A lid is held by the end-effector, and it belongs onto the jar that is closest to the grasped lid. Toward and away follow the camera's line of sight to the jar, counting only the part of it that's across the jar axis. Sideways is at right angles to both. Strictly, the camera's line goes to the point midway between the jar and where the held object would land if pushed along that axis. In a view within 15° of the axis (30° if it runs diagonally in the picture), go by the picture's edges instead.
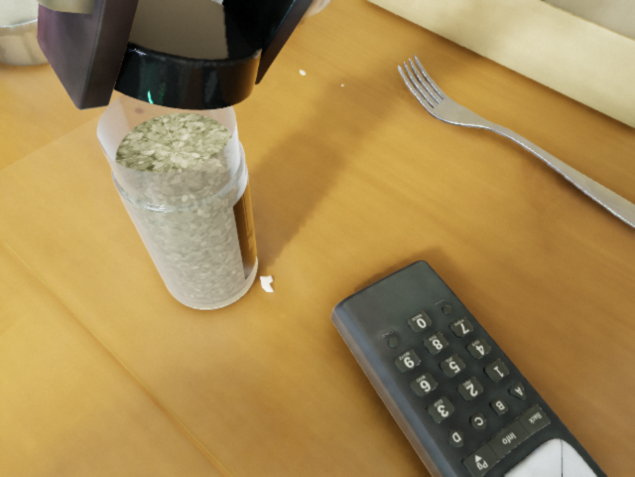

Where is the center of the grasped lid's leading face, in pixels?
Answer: (173, 65)
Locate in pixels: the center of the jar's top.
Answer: (176, 151)
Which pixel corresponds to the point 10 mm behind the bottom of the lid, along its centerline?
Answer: (175, 28)
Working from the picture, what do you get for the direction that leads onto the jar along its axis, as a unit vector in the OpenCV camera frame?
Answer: [-0.06, 0.55, 0.83]
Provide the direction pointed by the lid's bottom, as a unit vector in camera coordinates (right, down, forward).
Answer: [-0.29, 0.68, 0.67]
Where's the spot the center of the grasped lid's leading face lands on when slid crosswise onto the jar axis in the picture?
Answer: (156, 81)
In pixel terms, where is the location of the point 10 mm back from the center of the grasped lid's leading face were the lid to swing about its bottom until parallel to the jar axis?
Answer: (164, 30)
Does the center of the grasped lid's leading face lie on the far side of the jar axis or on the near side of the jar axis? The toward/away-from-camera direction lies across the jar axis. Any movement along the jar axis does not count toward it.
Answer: far side
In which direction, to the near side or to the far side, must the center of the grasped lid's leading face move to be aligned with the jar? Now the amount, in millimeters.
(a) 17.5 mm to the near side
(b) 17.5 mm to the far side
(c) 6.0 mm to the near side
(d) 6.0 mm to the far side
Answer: c
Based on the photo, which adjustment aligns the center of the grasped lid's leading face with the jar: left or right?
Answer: left
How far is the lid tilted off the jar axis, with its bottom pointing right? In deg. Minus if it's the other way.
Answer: -17
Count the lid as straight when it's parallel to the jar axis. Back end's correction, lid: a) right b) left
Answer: b
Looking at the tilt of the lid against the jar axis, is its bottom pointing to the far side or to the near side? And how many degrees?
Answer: near side, 6°
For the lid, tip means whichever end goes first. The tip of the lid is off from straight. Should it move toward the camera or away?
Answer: away
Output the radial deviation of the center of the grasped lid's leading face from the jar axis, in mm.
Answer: 8.2 mm
